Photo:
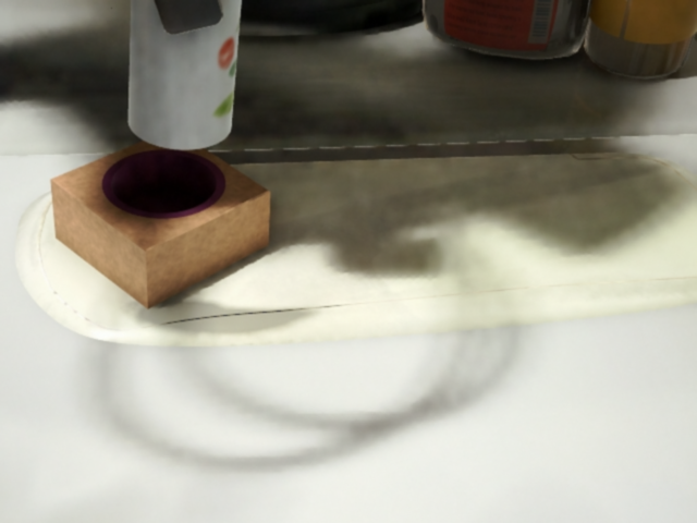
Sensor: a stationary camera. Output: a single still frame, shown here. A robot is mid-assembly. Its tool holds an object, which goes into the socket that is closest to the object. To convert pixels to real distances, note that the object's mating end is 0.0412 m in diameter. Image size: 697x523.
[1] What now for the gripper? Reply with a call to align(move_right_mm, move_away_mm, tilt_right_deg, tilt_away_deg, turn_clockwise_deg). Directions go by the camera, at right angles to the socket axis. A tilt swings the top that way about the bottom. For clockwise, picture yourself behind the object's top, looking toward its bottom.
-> align(-6.9, 2.4, -3, -1, 0)
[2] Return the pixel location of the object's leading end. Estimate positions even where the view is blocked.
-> (180, 123)
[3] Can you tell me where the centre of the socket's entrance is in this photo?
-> (164, 182)
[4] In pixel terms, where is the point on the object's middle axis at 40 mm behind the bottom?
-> (184, 33)
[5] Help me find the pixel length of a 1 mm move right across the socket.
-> 2.4
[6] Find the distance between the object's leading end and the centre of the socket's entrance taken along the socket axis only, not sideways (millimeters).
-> 30 mm
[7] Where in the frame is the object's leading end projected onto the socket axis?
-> (162, 120)
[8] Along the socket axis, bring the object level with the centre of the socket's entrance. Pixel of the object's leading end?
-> (180, 185)
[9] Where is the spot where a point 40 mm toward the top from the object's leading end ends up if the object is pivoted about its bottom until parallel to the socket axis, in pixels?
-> (178, 33)
